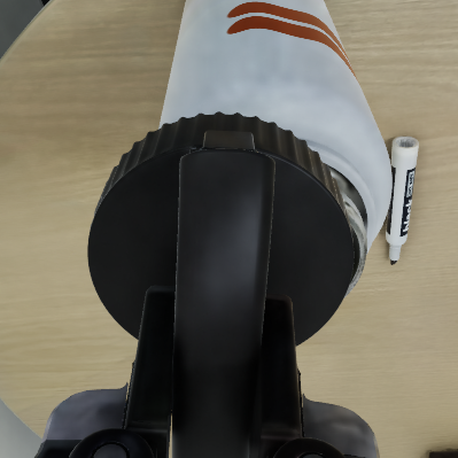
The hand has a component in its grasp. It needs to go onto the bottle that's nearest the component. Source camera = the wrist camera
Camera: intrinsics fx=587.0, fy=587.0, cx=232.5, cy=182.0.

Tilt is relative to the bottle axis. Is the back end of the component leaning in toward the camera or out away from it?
toward
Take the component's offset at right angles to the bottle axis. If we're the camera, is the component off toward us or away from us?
toward us
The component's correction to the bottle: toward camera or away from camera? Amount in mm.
Away from camera, 24 mm.
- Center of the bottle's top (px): (276, 263)
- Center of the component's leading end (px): (222, 225)
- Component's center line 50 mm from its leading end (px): (216, 346)
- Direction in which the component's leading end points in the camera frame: [0.01, -0.44, 0.90]
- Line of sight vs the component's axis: 31 deg
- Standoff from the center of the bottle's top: 9 mm
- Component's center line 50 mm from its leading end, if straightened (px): (219, 369)
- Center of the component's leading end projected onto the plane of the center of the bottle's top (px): (222, 205)
